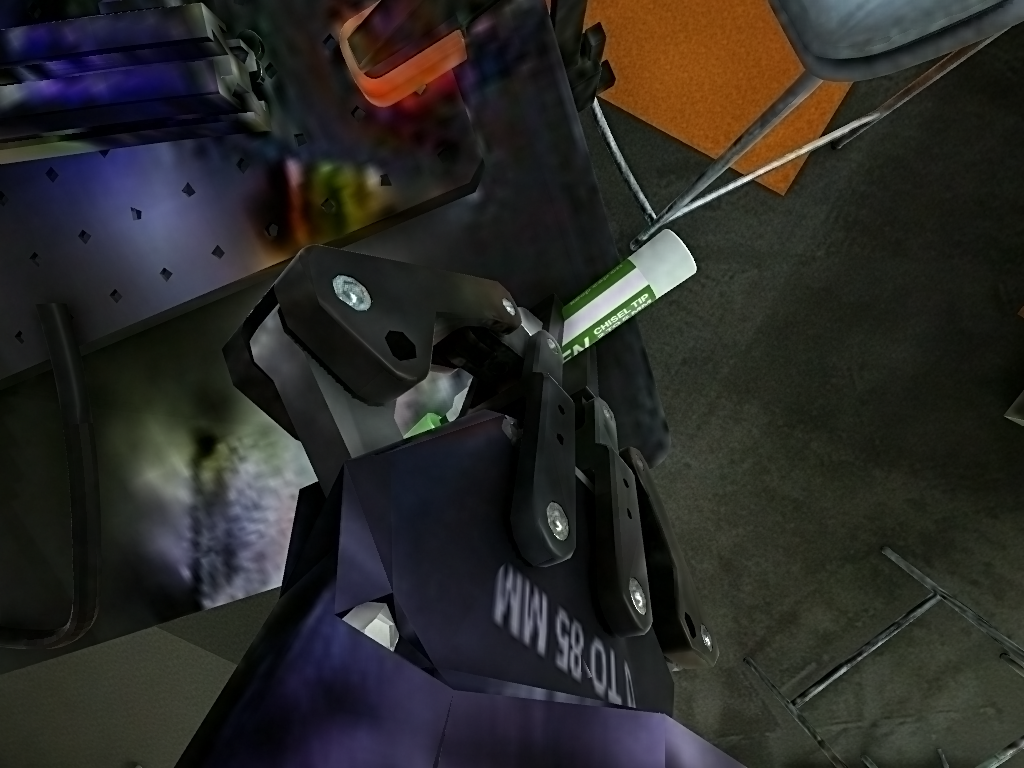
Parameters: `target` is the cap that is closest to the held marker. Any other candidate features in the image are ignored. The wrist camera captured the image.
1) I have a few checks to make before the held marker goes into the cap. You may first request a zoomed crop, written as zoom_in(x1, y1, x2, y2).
zoom_in(390, 370, 490, 470)
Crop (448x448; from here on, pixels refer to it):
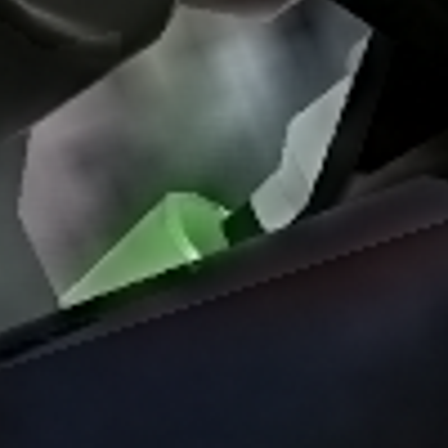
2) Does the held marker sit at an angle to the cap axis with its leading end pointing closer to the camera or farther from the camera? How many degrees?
farther, 8°
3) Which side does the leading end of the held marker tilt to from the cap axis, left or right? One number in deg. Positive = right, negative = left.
-9
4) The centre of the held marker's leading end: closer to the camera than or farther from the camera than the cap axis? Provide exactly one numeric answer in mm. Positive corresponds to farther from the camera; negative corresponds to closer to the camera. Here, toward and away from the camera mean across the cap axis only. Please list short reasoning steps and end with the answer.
Leading end at [237, 240], cap at [232, 252]
Gap along the axis ≈ 3.3 mm
Pushed straight in, it lands at [214, 263]
Its miss has a component of 19.5 px closer to the camera
Scale that way ≈ 3.85 px/mm
Offset = 19.5 / 3.85 = 5.1 mm
Answer: -5.1
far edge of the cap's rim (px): [248, 235]
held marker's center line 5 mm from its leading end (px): [274, 212]
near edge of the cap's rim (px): [213, 271]
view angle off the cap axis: 68°
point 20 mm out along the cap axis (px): [366, 114]
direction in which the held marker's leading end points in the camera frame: [-0.78, 0.56, 0.29]
